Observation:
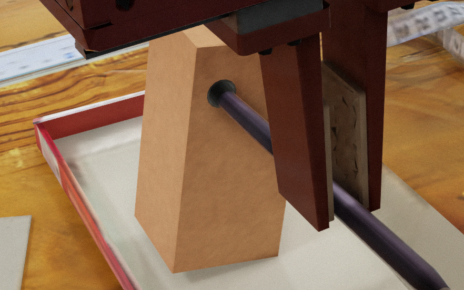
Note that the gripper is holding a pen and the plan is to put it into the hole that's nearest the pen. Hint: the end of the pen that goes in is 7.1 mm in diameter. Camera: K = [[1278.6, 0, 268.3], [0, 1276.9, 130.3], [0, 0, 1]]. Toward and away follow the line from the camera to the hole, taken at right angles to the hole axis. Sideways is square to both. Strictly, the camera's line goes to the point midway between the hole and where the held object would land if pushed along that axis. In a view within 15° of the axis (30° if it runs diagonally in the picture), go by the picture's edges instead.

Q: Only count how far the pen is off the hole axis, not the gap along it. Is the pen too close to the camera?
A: No.
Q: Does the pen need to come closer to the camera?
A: Yes.
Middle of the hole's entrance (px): (221, 93)
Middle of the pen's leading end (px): (225, 99)
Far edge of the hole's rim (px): (228, 101)
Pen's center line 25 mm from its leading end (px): (261, 131)
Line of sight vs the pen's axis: 37°
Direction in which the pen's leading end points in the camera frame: [-0.48, -0.43, 0.77]
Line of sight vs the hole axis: 37°
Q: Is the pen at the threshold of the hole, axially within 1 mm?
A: Yes
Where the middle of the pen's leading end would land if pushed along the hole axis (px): (224, 98)
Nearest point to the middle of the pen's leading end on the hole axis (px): (222, 94)
